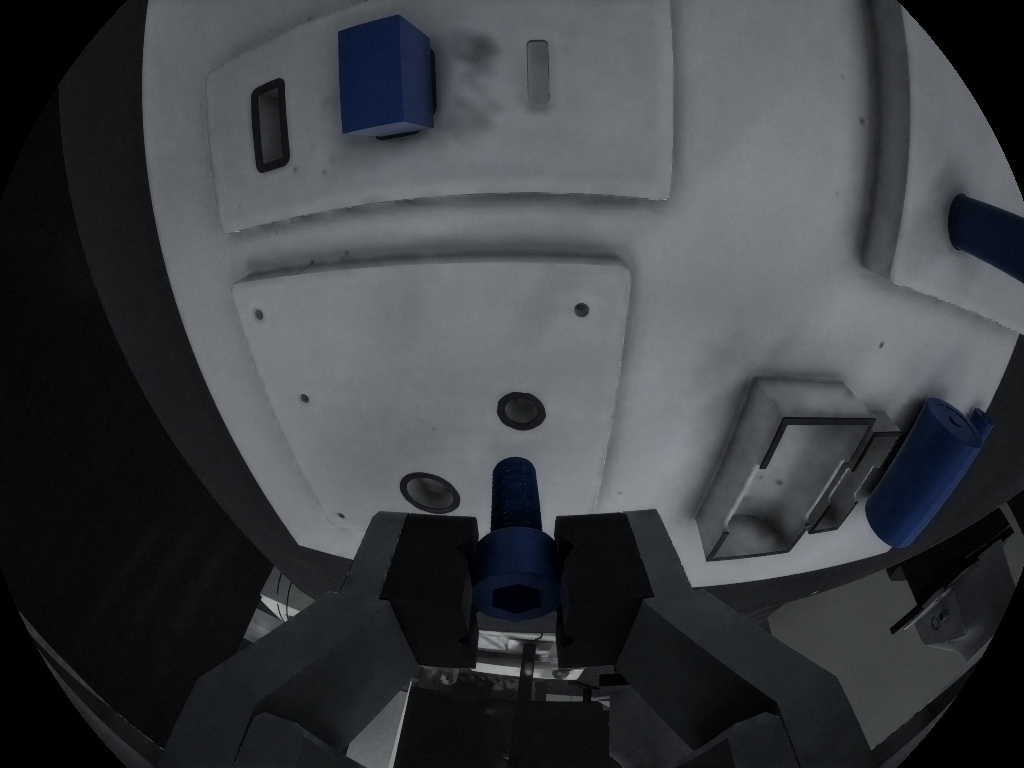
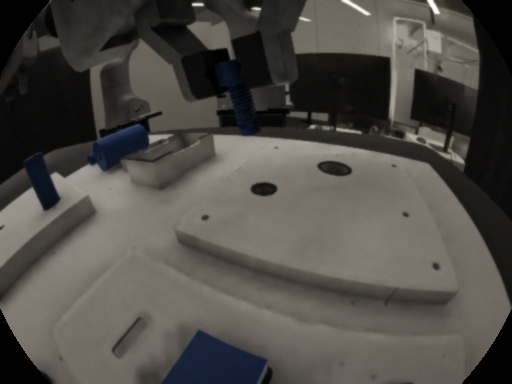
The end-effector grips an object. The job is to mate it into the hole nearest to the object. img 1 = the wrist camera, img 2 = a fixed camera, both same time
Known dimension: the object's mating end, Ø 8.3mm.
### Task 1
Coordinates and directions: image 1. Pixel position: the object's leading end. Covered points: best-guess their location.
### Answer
(514, 472)
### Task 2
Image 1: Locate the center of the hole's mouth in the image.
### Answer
(520, 412)
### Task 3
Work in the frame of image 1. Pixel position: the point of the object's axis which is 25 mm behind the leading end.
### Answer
(516, 578)
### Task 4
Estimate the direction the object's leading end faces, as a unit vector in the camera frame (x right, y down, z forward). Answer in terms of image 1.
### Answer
[-0.01, -0.40, 0.91]
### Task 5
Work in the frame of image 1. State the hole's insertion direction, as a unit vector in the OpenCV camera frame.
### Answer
[0.12, -0.54, 0.83]
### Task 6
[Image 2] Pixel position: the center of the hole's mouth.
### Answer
(263, 188)
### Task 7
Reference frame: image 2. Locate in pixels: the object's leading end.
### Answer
(250, 132)
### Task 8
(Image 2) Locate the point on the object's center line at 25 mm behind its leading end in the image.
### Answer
(234, 70)
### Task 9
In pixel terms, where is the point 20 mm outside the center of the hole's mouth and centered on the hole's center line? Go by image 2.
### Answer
(262, 148)
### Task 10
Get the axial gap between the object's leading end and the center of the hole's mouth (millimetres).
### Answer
28.8 mm
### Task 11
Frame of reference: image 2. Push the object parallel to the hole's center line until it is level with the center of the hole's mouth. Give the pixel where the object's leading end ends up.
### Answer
(254, 195)
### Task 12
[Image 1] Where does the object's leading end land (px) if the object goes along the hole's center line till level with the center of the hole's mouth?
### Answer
(527, 389)
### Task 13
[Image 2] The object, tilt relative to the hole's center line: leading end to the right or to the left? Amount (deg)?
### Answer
right, 10°
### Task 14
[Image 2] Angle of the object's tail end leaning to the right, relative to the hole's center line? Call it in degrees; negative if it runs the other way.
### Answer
-10
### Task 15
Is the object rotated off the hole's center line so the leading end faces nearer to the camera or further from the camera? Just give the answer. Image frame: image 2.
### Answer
further
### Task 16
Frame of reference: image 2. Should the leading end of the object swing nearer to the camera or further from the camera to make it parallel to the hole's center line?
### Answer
nearer
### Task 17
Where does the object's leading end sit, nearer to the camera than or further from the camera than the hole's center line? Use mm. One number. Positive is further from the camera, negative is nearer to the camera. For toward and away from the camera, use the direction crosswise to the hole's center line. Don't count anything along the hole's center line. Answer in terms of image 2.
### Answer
-6.0
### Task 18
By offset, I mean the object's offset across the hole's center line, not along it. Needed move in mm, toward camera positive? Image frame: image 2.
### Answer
-6.0 mm
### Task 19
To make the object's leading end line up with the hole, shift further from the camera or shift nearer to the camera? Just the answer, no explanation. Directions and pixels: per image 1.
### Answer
further
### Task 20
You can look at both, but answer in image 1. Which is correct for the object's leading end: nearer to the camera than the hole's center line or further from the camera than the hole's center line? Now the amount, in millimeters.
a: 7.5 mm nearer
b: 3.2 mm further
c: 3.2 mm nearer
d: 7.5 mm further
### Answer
a
